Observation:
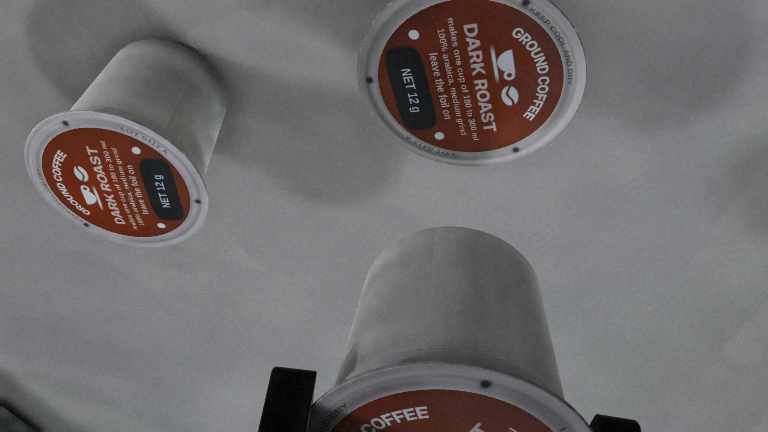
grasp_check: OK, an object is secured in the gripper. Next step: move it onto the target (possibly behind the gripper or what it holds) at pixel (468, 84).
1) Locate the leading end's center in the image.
(451, 294)

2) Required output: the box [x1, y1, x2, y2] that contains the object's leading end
[364, 223, 540, 357]

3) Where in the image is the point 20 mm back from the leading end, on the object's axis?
(448, 363)

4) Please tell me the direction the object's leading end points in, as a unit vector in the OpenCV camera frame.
[0.10, -0.57, 0.81]

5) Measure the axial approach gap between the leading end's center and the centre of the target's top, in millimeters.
38.0

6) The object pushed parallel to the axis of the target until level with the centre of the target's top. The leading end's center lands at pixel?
(461, 174)

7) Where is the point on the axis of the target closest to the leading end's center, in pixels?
(459, 204)

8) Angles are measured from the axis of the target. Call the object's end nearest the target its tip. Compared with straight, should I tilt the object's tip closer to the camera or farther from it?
Closer to the camera.

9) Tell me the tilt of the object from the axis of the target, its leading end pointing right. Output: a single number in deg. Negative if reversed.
-2

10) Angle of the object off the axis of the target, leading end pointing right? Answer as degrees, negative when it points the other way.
-2

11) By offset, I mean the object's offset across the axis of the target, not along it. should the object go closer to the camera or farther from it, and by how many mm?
closer to the camera, 26.9 mm
